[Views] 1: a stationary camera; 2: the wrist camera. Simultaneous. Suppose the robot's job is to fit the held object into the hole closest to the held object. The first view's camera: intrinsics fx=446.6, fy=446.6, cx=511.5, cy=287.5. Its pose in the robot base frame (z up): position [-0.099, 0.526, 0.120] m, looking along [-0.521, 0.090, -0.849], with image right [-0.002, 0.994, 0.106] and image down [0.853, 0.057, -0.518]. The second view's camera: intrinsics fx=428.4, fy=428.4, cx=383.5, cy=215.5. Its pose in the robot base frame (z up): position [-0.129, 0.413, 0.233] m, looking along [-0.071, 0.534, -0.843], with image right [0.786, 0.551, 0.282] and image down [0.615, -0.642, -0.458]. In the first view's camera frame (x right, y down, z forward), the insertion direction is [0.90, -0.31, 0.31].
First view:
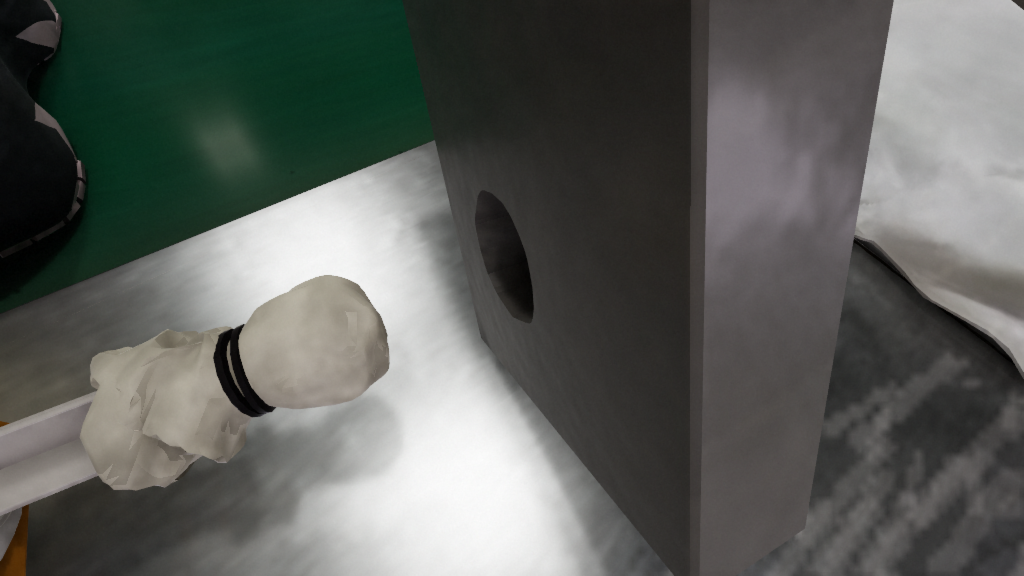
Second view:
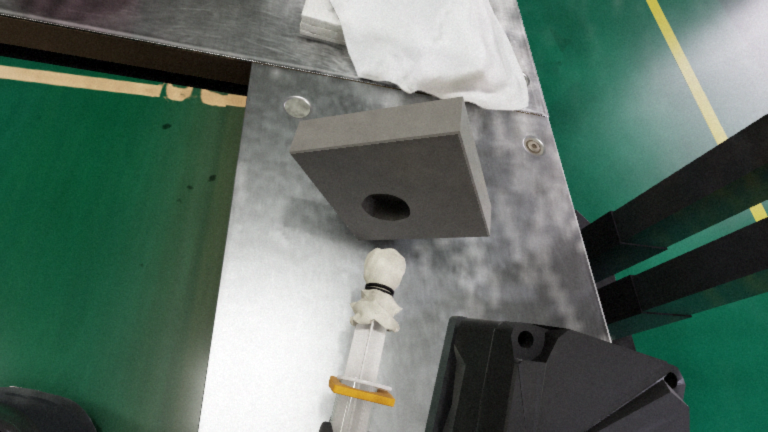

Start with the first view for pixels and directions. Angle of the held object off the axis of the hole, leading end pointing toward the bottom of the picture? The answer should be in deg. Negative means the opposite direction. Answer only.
-3
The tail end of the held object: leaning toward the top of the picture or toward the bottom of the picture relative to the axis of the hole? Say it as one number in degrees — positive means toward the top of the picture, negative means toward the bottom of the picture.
-3
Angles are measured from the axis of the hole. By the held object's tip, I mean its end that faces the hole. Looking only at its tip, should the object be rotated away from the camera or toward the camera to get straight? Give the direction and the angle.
Away from the camera, 7°
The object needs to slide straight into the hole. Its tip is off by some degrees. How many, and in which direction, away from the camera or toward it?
7 degrees, toward the camera.
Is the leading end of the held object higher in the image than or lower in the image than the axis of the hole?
lower
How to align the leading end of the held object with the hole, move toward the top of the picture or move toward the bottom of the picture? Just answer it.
up
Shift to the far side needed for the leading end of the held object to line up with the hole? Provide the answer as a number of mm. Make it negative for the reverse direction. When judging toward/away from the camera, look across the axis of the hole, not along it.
3.7
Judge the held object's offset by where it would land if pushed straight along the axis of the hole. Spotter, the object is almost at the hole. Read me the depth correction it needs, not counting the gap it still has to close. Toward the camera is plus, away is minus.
-3.7 mm
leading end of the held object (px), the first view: (382, 322)
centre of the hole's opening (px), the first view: (502, 259)
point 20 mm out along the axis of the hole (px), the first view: (394, 294)
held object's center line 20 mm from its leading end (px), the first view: (253, 372)
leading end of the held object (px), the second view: (389, 250)
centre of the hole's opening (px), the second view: (386, 208)
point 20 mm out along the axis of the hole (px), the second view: (379, 242)
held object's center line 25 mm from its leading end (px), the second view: (377, 302)
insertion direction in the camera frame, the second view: [0.16, -0.84, 0.51]
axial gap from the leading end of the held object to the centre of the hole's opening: 23.4 mm
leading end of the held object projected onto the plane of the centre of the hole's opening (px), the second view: (396, 209)
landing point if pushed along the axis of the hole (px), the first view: (514, 276)
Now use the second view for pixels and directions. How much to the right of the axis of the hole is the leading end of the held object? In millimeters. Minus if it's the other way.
5.2
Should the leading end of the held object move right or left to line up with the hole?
left
